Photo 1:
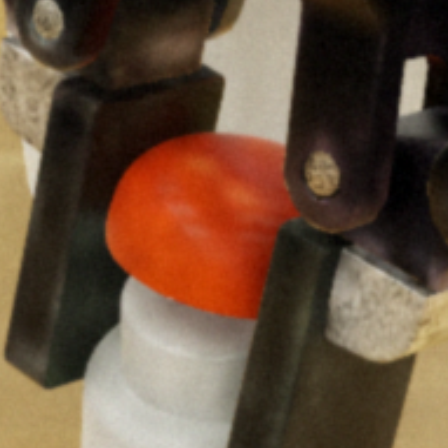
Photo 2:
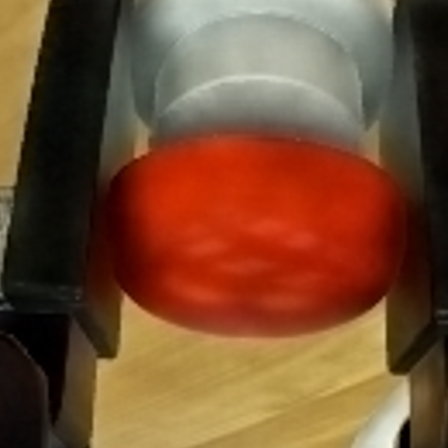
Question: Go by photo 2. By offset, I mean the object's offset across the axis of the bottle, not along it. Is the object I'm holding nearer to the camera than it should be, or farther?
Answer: It's farther than it should be.
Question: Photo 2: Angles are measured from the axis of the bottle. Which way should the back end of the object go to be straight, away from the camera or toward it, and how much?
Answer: Toward the camera, 14 degrees.
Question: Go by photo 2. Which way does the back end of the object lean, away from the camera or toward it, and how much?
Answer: Away from the camera, 14 degrees.
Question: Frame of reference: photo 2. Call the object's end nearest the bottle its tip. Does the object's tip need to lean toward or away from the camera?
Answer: It needs to lean away from the camera.
